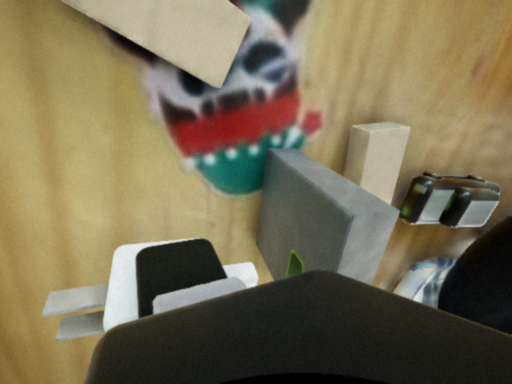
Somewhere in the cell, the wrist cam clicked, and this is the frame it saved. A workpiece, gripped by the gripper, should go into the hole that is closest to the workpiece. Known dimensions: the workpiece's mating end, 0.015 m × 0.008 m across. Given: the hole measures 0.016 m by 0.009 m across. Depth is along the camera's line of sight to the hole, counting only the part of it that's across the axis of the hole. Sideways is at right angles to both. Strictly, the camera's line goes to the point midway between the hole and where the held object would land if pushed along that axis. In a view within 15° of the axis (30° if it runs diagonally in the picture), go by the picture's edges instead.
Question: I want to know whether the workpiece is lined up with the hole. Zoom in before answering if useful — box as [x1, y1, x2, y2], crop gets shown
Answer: [80, 90, 370, 380]
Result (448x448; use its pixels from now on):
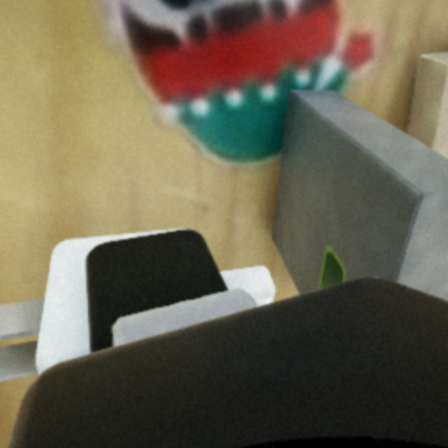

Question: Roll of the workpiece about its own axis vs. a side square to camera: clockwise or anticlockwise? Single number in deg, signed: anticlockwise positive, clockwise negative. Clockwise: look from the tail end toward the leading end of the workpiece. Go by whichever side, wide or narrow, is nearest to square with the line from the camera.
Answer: 32.8

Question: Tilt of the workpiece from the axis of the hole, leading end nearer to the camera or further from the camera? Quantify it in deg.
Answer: 3.5° further

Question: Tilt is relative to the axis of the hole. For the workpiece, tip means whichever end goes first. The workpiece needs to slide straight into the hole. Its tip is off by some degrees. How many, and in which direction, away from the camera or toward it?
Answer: 3.5 degrees, away from the camera.

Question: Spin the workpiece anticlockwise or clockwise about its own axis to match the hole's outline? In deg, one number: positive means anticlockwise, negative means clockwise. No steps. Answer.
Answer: 10.3

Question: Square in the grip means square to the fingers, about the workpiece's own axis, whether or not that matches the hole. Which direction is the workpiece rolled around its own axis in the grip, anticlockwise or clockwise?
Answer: clockwise
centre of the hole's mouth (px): x=330, y=284
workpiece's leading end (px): x=267, y=296
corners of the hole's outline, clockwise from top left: x=327, y=247, x=344, y=271, x=333, y=322, x=318, y=295
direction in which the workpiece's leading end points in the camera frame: [0.93, -0.03, 0.37]
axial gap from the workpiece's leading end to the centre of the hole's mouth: 17.3 mm
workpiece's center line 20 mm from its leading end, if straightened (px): x=177, y=311
